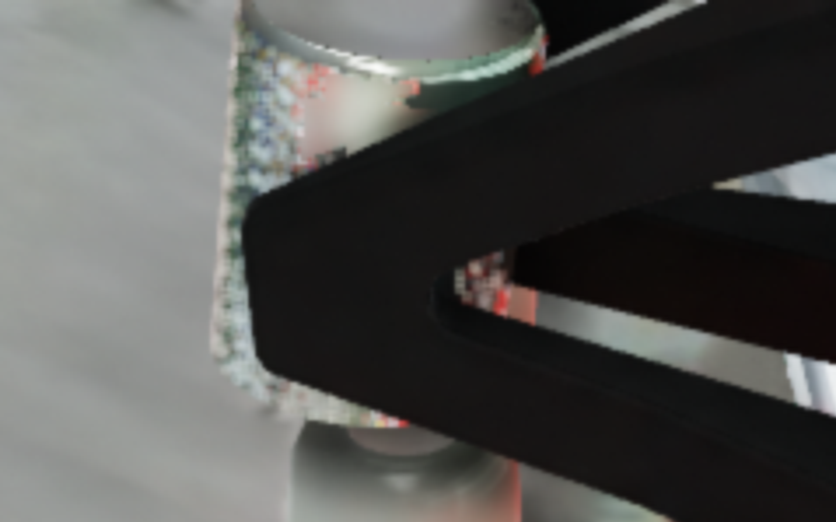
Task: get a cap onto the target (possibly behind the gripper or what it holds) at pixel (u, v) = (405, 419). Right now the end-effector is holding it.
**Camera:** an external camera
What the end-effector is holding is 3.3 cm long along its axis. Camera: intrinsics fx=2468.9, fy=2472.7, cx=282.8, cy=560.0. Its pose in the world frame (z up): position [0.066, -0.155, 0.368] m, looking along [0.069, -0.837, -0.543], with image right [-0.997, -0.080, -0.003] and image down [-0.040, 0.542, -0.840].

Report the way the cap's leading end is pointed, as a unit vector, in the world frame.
[0.08, -0.01, -1.00]
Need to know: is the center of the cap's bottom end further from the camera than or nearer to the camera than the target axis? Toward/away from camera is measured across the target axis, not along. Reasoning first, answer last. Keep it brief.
Leading end at [354, 352], target at [405, 419]
Gap along the axis ≈ 5.2 mm
Pushed straight on, it lands at [354, 403]
Its miss has a component of 14.9 px further from the camera
Scale that way ≈ 5.54 px/mm
Offset = 14.9 / 5.54 = 2.7 mm
So: Further
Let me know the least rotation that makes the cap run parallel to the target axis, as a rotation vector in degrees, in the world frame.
[1, 5, 0]
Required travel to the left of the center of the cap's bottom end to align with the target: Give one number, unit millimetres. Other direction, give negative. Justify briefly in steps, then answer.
Leading end at [354, 352], target at [405, 419]
Gap along the axis ≈ 5.2 mm
Pushed straight on, it lands at [354, 403]
Its miss has a component of 51.6 px to the left
Scale that way ≈ 11.25 px/mm
Offset = 51.6 / 11.25 = 4.6 mm
So: -4.6
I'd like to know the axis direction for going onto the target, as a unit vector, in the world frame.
[0.00, 0.00, -1.00]
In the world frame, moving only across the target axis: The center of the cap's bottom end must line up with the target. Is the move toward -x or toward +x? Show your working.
Move to the right ≈ 4.6 mm, along [-1.00, -0.04, 0.00]
Move further from the camera ≈ -2.7 mm, along [0.04, -1.00, 0.00]
x: 4.6 × -1.0 + -2.7 × 0.04 = -4.7 mm
So: -x
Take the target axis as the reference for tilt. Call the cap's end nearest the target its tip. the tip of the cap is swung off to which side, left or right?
left
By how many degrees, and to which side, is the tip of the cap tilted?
5° to the left
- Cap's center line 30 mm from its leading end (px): [389, 30]
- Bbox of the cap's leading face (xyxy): [210, 284, 499, 427]
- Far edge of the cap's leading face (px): [357, 285]
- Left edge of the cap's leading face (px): [210, 339]
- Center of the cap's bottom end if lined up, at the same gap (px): [406, 367]
